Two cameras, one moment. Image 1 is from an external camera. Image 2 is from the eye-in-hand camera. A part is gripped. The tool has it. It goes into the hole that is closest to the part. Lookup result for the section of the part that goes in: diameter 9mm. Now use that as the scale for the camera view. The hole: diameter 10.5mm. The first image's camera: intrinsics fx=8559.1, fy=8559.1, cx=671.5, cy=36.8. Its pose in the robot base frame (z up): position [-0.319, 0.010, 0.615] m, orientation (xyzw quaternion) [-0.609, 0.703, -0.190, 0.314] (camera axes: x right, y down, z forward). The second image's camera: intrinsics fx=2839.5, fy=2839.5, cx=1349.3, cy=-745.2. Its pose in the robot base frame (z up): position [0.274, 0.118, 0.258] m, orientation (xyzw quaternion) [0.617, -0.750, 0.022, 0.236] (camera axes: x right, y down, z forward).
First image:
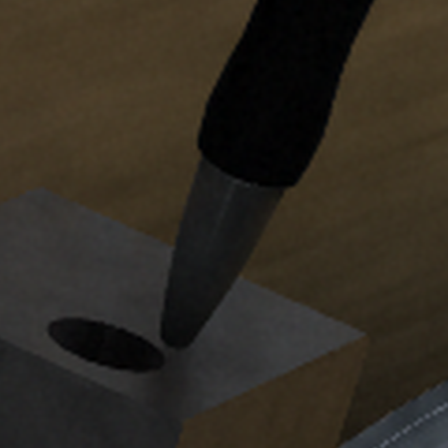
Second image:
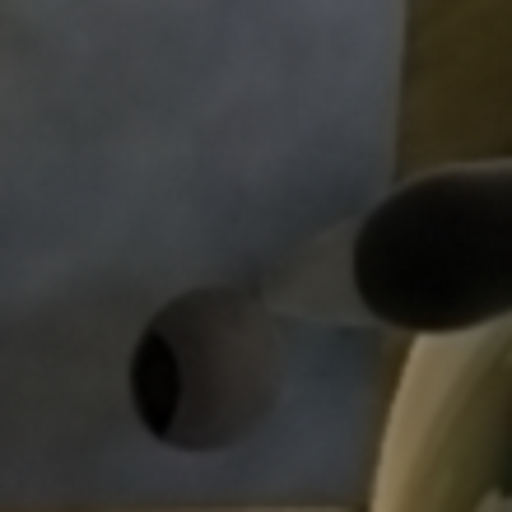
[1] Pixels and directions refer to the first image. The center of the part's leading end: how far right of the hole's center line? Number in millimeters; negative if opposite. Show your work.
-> Leading end at [172, 343], hole at [106, 344]
Gap along the axis ≈ 0.7 mm
Pushed straight in, it lands at [170, 351]
Its miss has a component of 62.9 px right
Scale that way ≈ 11.81 px/mm
Offset = 62.9 / 11.81 = 5.3 mm
Final answer: 5.3
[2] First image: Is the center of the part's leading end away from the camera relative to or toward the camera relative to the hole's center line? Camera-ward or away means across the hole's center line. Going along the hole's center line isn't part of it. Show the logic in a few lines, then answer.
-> The first image: leading end at [172, 343], hole at [106, 344]
The second image: leading end at [276, 289], hole at [209, 368]
Let g be the gap along the axis, d the offset away from the first image's camera, and s the offset to the right in the first image
s ≈ 5.3 mm
In the first image it looks 1.8 mm out along the axis: 0.94 g + 0.34 d = 1.8
In the second image it looks -3.9 mm across the axis (down is positive): -0.99 d - 0.13 s = -3.9
Solving: g = 0.7 mm, d = 3.2 mm
Final answer: away
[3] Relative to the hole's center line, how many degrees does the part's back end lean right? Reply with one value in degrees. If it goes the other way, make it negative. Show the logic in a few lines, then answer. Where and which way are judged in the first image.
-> Leading end at [172, 343]
20 mm back along its center line: [257, 138]
If it were straight, that would be at [239, 129]
The difference has a component of 19.3 px right
At about 11.88 px/mm, that's 19.3 / 11.88 = 1.6 mm
Its back end leans asin(1.6 / 20) = 5° that way, so its leading end points left
Final answer: 5
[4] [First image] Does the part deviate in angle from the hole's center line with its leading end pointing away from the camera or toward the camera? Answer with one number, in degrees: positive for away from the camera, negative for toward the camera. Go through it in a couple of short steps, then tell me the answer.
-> Leading end at [172, 343]
20 mm back along its center line: [257, 138]
If it were straight, that would be at [239, 129]
The difference has a component of 2.2 px toward the camera
At about 3.69 px/mm, that's 2.2 / 3.69 = 0.6 mm
Its back end leans asin(0.6 / 20) = 2° that way, so its leading end points away from the camera
Final answer: 2
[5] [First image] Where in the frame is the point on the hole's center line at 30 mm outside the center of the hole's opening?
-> [206, 21]
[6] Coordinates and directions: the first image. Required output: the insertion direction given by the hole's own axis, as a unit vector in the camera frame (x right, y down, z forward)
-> [-0.30, 0.91, 0.29]
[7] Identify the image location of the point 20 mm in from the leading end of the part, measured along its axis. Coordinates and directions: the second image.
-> [436, 252]
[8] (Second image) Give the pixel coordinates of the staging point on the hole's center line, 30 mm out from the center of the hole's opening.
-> [416, 316]
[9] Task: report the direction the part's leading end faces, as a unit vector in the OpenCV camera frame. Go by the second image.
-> [-0.74, 0.34, 0.59]
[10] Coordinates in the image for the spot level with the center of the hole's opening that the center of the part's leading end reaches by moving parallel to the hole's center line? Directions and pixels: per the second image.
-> [272, 291]
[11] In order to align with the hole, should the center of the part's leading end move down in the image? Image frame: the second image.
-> yes
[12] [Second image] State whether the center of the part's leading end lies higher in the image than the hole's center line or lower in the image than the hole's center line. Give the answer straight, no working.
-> higher
